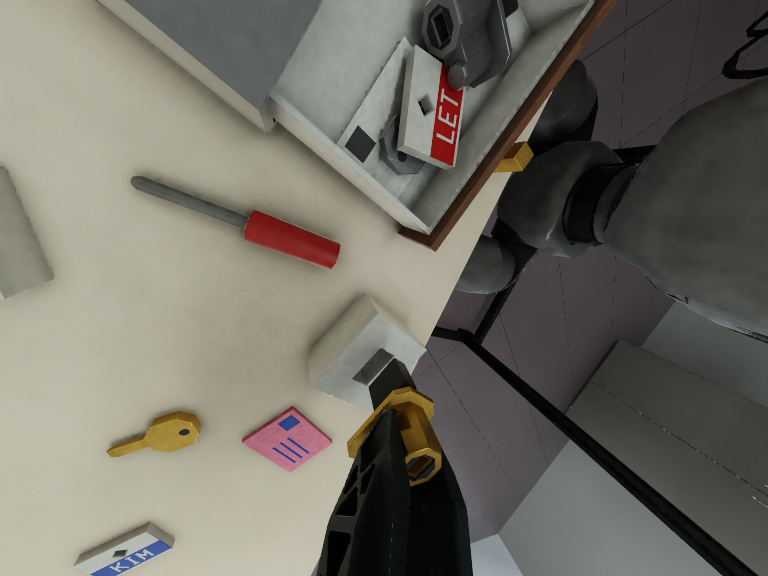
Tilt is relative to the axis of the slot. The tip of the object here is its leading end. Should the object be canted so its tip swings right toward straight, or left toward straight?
Left
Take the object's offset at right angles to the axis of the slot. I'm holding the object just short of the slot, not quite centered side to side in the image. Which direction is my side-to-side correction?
Leftward.
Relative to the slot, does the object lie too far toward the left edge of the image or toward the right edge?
It lies too far toward the right edge.
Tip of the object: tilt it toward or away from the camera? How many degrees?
Toward, 7°
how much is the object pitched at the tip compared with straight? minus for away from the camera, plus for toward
-7°
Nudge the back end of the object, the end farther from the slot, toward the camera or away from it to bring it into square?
Away from it
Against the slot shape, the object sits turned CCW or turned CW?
CCW
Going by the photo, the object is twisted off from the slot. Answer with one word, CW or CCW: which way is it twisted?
CCW
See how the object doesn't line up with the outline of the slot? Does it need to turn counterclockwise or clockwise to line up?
clockwise
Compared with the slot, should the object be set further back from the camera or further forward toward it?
Further back
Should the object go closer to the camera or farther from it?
Farther
